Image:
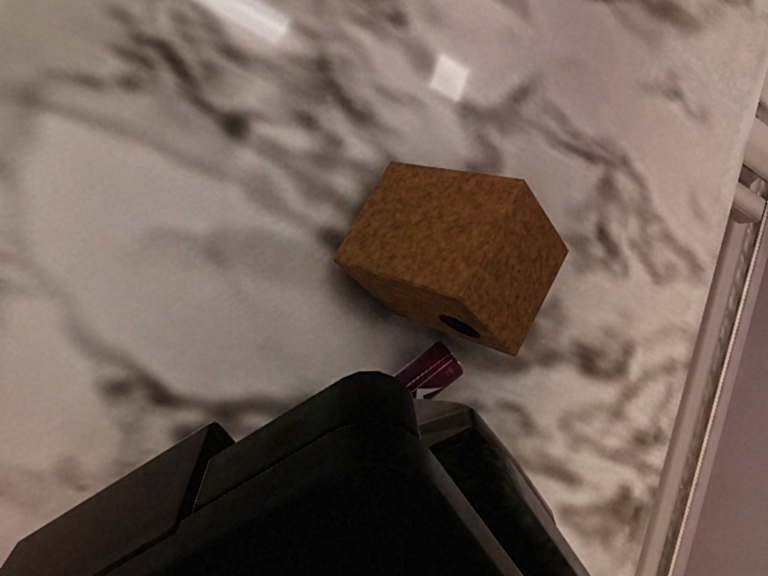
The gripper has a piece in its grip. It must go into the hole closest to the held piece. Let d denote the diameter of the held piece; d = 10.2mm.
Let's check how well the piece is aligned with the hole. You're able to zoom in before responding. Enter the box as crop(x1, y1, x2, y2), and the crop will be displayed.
crop(380, 280, 530, 430)
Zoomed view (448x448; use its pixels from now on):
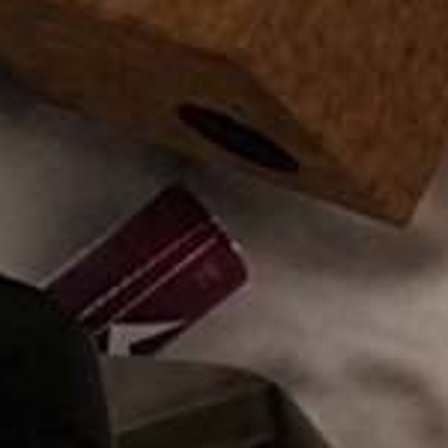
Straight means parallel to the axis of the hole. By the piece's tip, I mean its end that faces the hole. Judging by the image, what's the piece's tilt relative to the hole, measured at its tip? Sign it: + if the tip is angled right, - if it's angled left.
23°
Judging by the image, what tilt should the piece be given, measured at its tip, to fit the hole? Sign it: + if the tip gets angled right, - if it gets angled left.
-23°
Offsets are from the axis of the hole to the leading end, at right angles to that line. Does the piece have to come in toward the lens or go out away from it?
in
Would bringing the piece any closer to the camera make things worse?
No
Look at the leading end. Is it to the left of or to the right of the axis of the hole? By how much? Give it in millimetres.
Right, 1.7 mm
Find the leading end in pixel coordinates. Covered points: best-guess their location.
(215, 227)
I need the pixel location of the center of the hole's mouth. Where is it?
(237, 139)
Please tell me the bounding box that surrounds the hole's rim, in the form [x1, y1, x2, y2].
[176, 103, 300, 174]
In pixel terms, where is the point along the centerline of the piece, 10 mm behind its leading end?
(120, 303)
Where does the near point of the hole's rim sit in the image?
(244, 125)
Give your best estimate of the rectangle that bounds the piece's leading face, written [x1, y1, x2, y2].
[176, 178, 255, 277]
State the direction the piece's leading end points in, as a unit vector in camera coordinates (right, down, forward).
[0.79, -0.60, 0.14]
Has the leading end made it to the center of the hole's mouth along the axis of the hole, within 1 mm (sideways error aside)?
No
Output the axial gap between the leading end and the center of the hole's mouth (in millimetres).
5.5 mm
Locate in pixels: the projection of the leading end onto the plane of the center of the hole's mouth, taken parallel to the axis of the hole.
(246, 169)
